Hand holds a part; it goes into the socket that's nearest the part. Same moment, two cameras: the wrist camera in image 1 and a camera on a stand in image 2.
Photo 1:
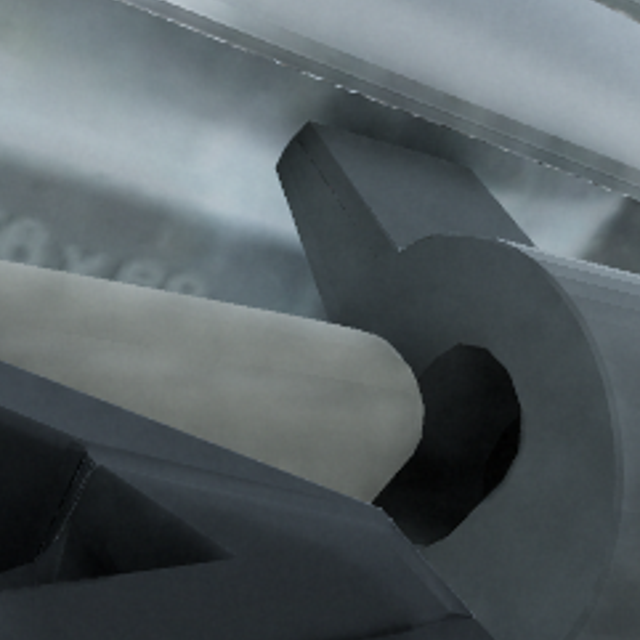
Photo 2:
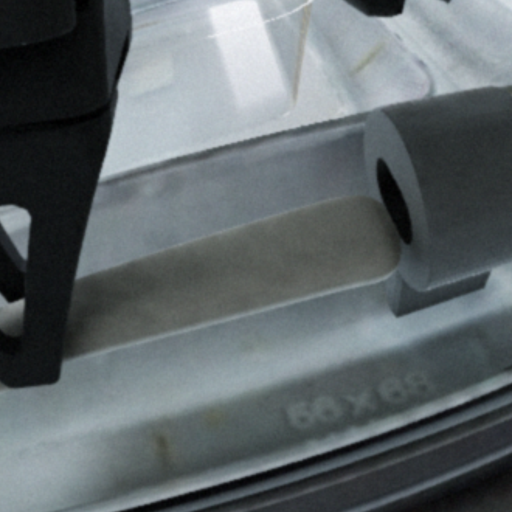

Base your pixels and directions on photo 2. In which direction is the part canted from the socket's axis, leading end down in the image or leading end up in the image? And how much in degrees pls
Up, 1 deg

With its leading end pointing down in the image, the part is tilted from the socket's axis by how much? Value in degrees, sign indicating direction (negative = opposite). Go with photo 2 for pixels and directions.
-1

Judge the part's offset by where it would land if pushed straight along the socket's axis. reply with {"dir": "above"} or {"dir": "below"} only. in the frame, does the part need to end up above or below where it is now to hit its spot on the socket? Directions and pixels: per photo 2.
{"dir": "above"}

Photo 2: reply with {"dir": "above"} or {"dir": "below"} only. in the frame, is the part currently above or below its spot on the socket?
{"dir": "below"}
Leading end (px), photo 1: (383, 438)
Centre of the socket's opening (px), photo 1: (439, 446)
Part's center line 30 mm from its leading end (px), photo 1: (174, 404)
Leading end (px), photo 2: (392, 229)
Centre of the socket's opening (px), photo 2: (393, 200)
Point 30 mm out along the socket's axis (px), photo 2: (282, 229)
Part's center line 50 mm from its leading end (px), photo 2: (207, 283)
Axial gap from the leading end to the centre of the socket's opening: 2.0 mm
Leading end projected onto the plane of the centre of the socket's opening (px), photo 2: (400, 227)
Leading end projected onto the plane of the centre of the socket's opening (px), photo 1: (396, 440)

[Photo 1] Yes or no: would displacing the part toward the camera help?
Yes

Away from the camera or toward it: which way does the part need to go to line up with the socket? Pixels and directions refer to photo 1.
toward

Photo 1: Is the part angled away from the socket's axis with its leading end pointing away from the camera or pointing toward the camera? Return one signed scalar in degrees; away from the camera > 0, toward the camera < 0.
-1

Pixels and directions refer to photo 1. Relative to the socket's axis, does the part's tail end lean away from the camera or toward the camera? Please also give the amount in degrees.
Away, 1 deg
